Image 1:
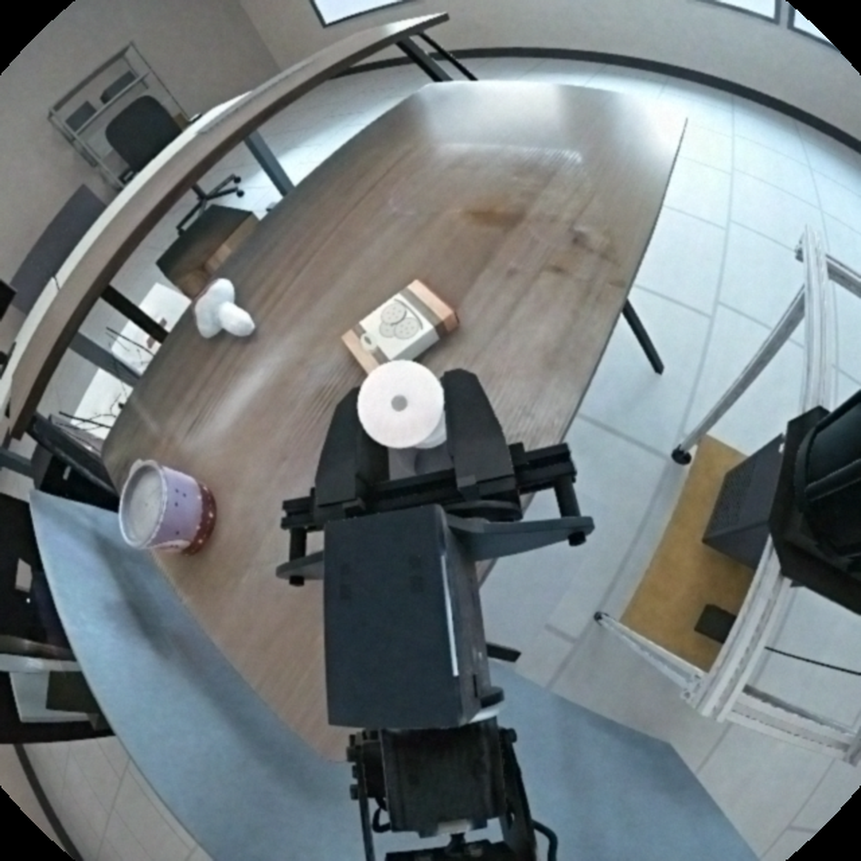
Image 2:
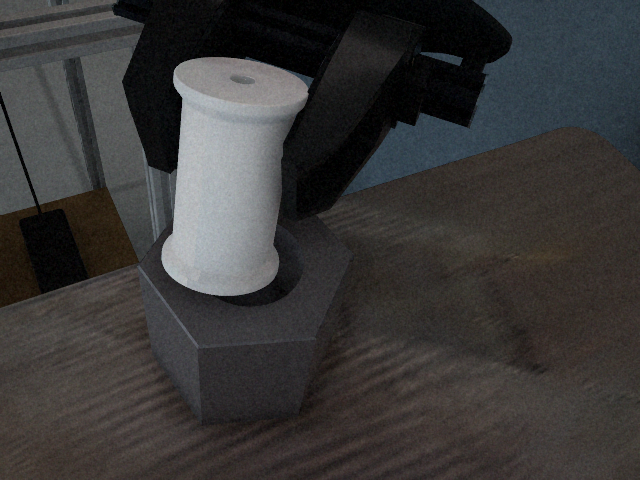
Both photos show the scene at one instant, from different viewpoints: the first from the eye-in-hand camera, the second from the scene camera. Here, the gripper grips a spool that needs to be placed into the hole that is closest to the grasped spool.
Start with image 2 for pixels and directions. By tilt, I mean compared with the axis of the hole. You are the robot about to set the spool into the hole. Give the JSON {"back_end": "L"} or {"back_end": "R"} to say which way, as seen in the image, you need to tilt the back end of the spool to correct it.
{"back_end": "L"}
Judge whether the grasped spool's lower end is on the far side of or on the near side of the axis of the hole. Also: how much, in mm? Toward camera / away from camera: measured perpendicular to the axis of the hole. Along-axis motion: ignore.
near side, 8 mm
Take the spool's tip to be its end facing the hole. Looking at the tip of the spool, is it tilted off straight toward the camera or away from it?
Toward
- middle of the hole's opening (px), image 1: x=425, y=445
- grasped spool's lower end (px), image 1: x=424, y=415
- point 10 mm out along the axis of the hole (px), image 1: x=419, y=438
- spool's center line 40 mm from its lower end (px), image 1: x=405, y=406
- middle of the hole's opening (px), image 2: x=249, y=259
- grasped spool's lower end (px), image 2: x=220, y=260
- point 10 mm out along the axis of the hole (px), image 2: x=250, y=237
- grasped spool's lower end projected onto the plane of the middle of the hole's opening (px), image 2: x=220, y=282
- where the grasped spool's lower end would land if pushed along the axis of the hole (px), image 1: x=430, y=423
